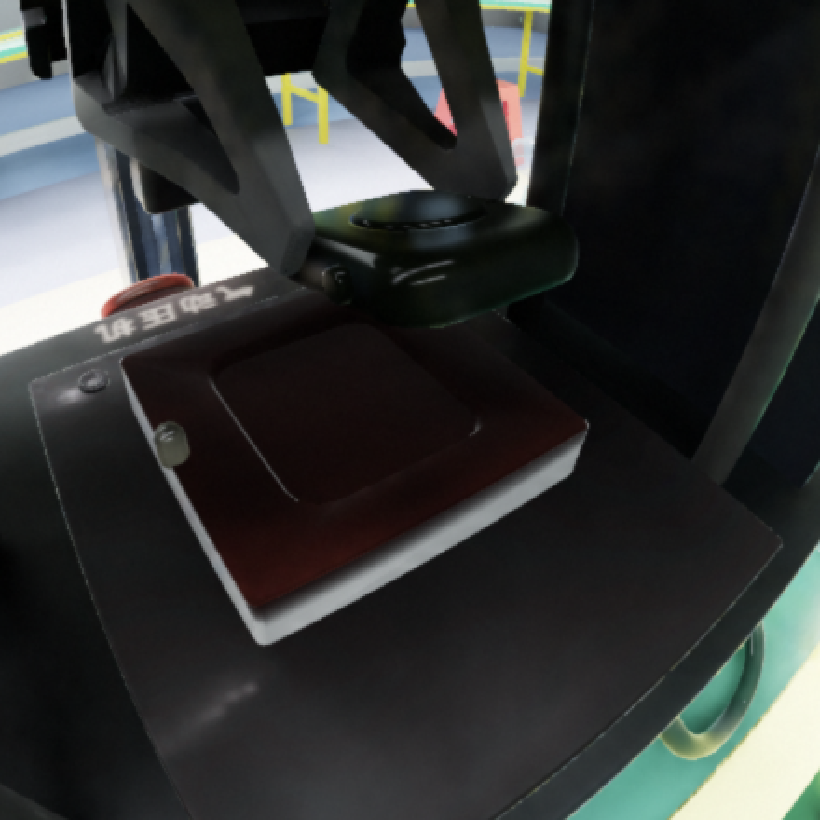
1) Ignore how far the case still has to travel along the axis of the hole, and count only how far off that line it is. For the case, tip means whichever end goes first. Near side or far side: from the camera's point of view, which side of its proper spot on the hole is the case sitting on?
Near side
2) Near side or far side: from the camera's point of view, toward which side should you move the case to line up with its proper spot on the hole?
Far side
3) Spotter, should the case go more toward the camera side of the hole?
No
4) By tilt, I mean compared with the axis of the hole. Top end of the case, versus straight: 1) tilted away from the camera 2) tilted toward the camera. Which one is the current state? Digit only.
1
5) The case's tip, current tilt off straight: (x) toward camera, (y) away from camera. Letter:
x
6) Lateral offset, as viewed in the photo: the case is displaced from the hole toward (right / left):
Right
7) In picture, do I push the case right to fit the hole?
No
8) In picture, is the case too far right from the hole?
Yes
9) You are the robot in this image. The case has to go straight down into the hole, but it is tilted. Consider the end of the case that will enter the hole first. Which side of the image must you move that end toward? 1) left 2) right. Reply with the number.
1
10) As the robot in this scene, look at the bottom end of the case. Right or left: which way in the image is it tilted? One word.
right
